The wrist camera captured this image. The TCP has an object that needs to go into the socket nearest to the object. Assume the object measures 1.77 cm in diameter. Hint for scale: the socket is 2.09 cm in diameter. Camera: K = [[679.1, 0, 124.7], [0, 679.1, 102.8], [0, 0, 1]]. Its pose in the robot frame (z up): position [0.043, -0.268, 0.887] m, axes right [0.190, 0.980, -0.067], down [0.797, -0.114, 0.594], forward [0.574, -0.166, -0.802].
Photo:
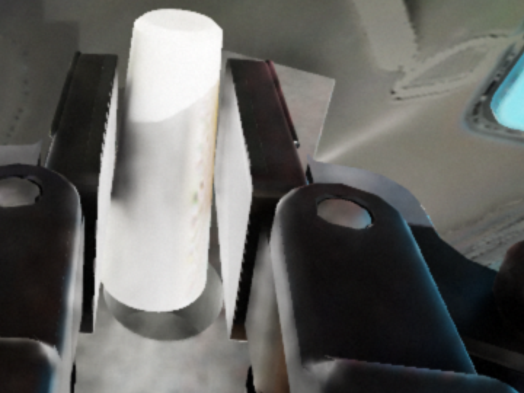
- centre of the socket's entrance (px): (163, 288)
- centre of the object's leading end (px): (152, 275)
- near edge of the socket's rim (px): (158, 340)
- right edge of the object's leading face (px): (205, 282)
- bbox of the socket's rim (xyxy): [103, 242, 223, 341]
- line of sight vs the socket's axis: 38 degrees
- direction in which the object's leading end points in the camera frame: [-0.07, 0.90, 0.42]
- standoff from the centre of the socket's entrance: 5.8 mm
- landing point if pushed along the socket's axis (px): (150, 297)
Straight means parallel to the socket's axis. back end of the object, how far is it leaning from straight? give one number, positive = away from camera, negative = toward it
+12°
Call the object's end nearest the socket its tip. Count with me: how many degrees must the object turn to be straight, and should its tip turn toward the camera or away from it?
12 degrees, away from the camera.
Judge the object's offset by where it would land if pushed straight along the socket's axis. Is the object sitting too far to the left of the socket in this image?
Yes
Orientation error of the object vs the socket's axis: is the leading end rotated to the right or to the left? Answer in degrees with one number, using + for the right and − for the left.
0
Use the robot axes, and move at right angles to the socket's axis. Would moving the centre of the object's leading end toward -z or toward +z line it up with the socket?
-z
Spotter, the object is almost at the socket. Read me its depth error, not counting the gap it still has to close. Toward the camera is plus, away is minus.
+2.3 mm
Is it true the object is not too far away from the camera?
Yes
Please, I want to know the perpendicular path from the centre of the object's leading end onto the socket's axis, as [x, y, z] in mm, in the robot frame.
[0.5, 2.2, -2.2]
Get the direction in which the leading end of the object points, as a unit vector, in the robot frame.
[0.95, -0.24, 0.20]
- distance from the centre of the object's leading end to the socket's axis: 3.1 mm
